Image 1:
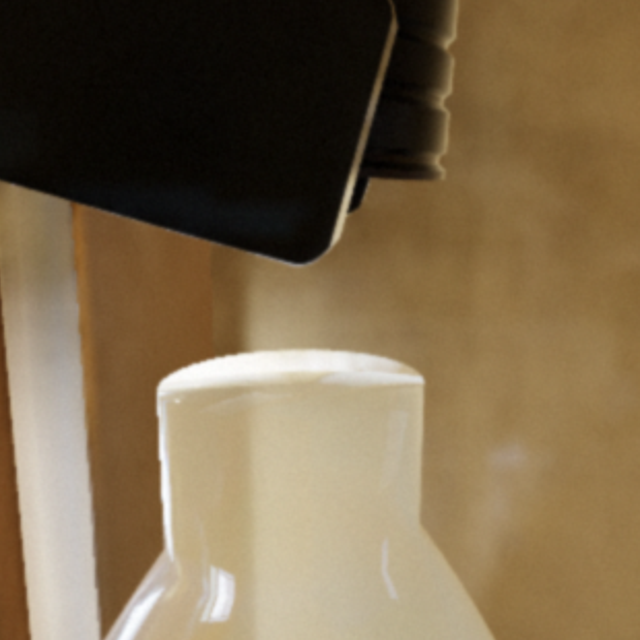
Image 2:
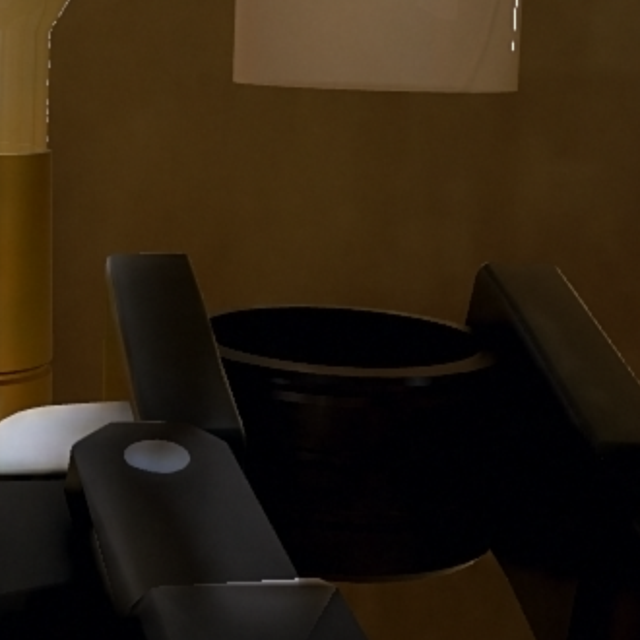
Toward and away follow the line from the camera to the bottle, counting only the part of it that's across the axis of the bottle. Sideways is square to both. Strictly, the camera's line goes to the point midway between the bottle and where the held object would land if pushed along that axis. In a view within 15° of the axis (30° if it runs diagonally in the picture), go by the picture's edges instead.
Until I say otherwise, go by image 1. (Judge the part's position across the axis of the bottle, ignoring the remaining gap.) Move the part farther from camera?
Yes
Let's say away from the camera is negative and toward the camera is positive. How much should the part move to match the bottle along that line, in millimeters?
-2.2 mm
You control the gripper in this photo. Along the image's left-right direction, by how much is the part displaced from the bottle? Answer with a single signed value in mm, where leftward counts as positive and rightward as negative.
+1.4 mm
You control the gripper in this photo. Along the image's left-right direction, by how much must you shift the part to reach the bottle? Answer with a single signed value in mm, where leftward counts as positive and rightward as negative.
-1.4 mm
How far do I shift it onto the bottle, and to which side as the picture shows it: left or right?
1.4 mm to the right
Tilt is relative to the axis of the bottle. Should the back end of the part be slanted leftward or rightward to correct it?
It should be slanted leftward.
